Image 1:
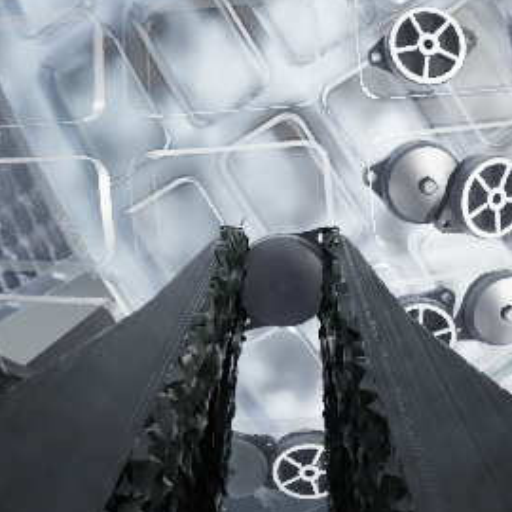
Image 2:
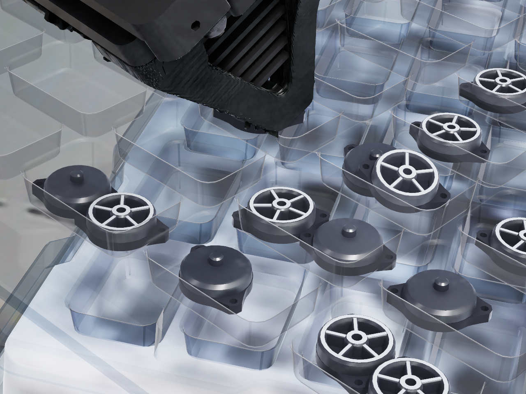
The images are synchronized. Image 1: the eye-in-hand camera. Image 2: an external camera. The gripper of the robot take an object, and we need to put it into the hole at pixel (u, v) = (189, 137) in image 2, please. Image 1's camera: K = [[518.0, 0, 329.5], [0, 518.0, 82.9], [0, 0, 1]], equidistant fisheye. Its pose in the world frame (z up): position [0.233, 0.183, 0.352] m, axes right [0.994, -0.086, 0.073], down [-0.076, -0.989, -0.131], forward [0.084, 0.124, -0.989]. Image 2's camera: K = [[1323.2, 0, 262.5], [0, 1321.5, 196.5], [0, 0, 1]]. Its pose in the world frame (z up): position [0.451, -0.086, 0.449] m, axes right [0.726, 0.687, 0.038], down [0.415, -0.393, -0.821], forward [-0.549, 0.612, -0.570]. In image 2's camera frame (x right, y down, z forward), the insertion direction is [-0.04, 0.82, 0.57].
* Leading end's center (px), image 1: (283, 277)
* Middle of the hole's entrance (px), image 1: (249, 358)
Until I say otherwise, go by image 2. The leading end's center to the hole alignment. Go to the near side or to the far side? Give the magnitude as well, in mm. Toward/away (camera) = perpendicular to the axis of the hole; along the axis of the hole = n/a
7.1 mm to the near side
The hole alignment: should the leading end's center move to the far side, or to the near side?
Near side
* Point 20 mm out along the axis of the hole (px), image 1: (241, 399)
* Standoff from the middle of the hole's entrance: 3.2 mm
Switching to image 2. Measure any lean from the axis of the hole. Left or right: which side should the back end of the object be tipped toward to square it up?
Left
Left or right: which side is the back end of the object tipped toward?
Right
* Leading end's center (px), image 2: (258, 116)
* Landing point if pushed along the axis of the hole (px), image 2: (257, 126)
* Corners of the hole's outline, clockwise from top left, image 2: (105, 125), (172, 94), (274, 149), (208, 185)
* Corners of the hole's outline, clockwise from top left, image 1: (146, 304), (342, 293), (352, 402), (164, 412)
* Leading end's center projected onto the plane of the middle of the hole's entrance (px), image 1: (283, 273)
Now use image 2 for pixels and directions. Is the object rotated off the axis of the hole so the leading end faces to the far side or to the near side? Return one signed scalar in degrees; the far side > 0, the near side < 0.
-1
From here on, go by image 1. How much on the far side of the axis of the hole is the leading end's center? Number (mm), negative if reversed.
-20.4
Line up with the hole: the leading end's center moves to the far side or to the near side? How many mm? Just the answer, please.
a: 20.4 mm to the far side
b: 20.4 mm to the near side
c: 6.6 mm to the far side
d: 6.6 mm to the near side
a
